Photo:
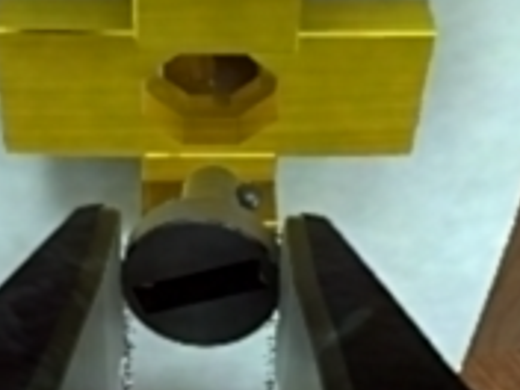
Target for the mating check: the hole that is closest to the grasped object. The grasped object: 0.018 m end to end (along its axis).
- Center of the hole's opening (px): (211,100)
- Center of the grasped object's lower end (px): (214,183)
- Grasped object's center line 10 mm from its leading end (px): (207,236)
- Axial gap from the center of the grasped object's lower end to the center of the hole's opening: 12 mm
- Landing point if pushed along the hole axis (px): (212,99)
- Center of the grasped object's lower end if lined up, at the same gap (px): (213,184)
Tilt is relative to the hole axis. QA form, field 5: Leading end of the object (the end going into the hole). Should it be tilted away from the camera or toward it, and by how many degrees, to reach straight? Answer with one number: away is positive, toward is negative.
-19°
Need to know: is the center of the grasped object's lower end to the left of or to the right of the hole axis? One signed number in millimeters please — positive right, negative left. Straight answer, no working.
0
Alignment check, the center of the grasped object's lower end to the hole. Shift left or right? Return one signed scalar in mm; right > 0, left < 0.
0
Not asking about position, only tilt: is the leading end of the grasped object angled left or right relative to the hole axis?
Right
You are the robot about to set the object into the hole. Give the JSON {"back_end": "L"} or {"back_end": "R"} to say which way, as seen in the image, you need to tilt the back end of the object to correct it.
{"back_end": "R"}
